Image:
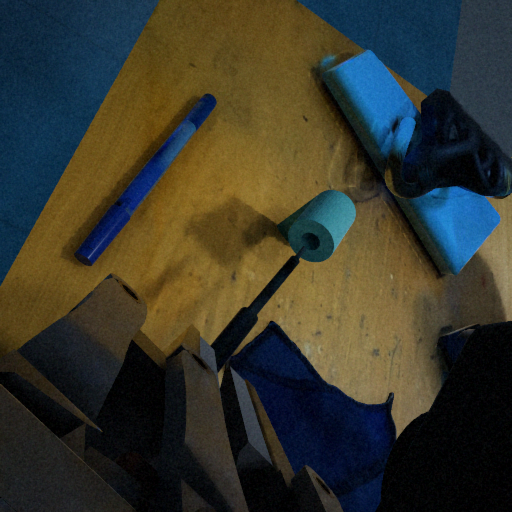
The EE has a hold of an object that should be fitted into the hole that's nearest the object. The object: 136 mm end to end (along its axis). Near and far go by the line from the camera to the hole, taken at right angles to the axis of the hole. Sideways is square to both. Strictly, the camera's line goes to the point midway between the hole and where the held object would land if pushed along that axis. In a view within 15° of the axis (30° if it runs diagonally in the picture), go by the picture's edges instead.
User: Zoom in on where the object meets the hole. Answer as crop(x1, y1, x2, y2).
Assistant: crop(260, 200, 360, 300)
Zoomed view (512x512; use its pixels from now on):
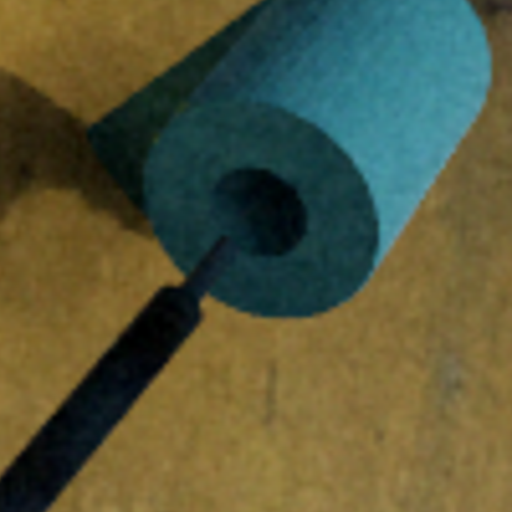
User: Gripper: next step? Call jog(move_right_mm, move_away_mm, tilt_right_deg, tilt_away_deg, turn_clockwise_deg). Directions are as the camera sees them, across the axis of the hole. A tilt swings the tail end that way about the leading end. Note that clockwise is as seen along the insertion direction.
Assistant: jog(0.3, -0.2, 1, -9, 0)
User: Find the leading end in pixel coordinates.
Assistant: [228, 246]
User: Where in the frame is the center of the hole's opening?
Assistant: [258, 212]
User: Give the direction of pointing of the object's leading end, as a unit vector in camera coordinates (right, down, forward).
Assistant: [0.53, -0.58, 0.62]
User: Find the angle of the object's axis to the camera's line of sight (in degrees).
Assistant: 47°
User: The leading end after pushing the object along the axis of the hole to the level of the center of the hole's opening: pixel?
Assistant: [255, 211]
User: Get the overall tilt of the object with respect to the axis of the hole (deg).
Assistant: 9°
